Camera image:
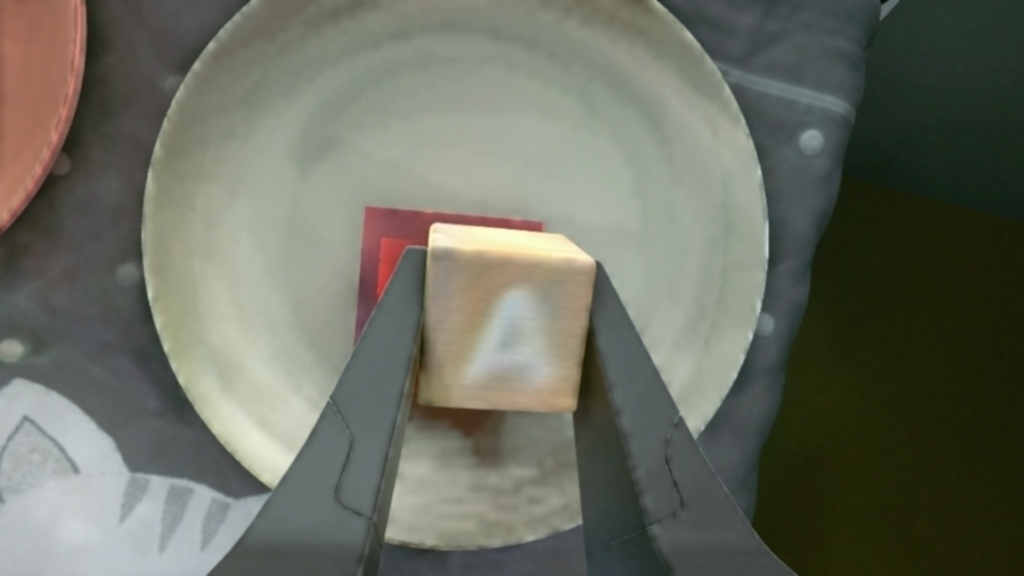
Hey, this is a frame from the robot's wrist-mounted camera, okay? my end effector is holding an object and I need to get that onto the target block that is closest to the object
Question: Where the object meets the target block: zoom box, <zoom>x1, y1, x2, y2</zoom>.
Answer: <zoom>300, 20, 720, 440</zoom>
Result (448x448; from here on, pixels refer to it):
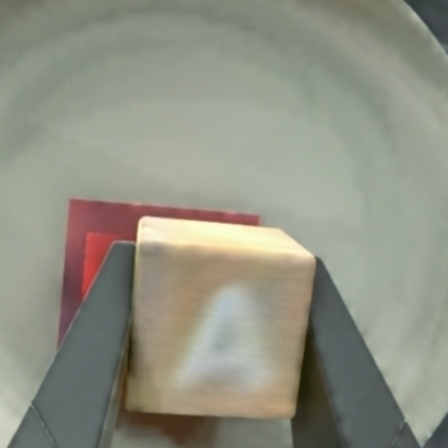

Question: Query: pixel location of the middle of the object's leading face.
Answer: [205, 292]

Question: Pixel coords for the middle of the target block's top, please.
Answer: [151, 307]

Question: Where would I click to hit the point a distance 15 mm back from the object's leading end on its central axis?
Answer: [212, 312]

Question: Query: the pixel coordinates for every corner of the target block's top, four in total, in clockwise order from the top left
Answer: [86, 231], [227, 243], [215, 383], [75, 372]

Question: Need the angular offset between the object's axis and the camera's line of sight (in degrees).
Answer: 15 degrees

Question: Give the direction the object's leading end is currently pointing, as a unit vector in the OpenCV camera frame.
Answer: [-0.11, -0.24, 0.97]

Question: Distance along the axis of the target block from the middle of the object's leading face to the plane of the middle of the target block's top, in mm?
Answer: Unclear from nearly end-on: probably 0 to 9 mm. A look from the side would settle it.

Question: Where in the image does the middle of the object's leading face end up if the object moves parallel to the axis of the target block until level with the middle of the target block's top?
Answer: [205, 291]

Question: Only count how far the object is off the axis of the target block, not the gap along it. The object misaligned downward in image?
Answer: No

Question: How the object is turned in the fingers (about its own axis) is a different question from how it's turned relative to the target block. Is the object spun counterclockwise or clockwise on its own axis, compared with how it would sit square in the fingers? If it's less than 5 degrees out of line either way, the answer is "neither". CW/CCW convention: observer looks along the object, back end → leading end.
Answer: neither

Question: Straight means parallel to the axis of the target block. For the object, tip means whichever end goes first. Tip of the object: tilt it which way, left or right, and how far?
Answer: 4° to the right

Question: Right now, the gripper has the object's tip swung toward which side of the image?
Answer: Left

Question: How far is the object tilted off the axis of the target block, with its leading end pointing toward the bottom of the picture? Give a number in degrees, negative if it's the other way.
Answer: -12

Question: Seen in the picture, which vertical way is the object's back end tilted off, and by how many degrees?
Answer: Down, 12°
